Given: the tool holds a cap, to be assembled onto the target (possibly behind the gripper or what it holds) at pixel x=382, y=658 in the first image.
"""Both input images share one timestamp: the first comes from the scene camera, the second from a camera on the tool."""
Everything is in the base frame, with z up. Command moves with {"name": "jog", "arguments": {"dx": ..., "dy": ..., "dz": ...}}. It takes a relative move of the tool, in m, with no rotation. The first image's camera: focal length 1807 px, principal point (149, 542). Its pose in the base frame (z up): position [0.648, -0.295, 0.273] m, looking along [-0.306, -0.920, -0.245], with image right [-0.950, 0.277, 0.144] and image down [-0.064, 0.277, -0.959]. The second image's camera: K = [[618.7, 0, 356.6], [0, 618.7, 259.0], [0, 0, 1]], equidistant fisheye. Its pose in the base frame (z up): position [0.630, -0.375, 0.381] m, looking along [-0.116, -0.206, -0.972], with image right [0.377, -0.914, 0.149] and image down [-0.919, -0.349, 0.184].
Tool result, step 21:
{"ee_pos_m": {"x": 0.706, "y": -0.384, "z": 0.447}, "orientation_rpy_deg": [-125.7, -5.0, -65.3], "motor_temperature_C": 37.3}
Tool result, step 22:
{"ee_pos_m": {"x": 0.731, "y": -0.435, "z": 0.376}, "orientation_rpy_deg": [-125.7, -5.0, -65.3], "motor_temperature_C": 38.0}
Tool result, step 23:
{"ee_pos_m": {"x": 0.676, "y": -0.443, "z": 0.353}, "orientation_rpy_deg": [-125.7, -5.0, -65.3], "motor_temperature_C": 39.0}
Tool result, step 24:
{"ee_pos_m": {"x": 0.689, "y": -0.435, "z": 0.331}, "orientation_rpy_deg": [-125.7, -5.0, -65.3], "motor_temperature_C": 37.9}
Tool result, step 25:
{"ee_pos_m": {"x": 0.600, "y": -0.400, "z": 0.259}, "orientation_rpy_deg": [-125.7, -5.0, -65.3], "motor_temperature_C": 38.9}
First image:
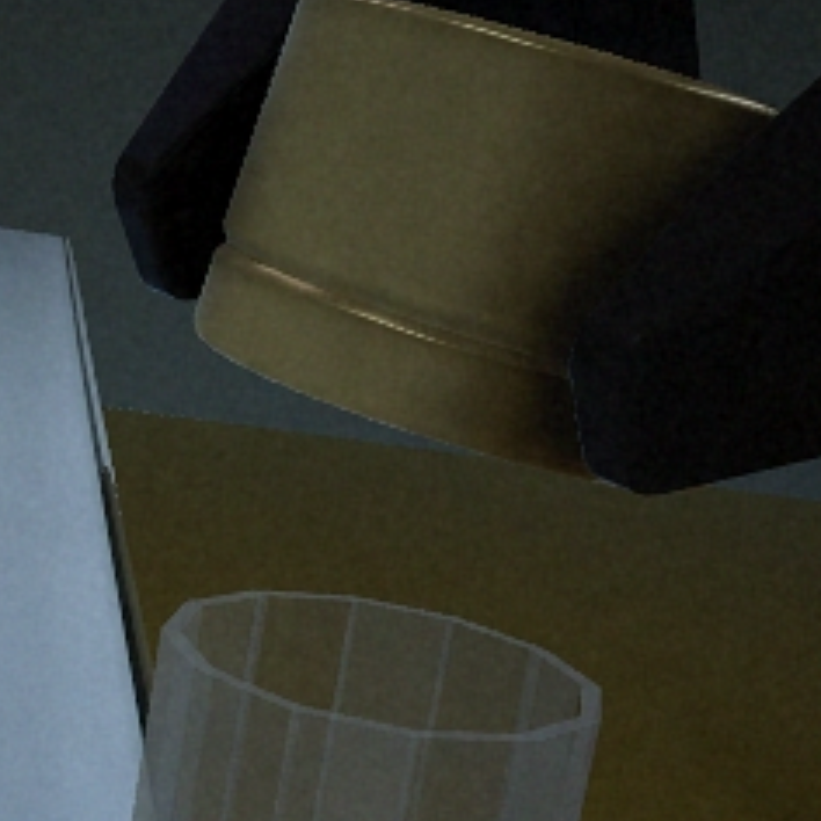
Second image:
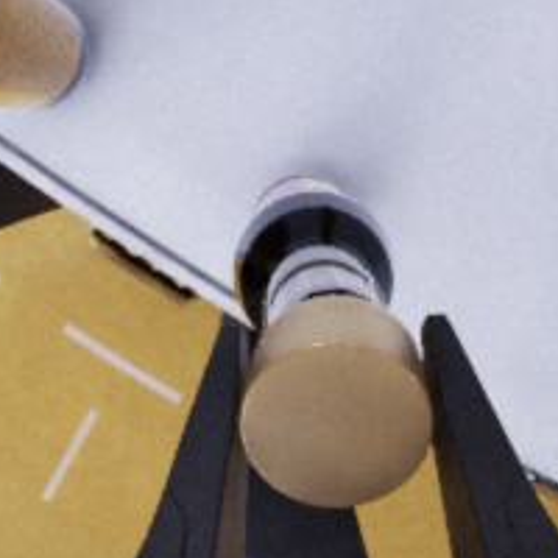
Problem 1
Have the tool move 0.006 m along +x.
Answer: {"name": "jog", "arguments": {"dx": 0.006, "dy": 0.000, "dz": 0.000}}
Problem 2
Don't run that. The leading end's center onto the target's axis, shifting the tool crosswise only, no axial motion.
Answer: {"name": "jog", "arguments": {"dx": 0.001, "dy": -0.001, "dz": 0.000}}
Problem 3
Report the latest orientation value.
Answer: [-125.7, -5.0, -65.3]
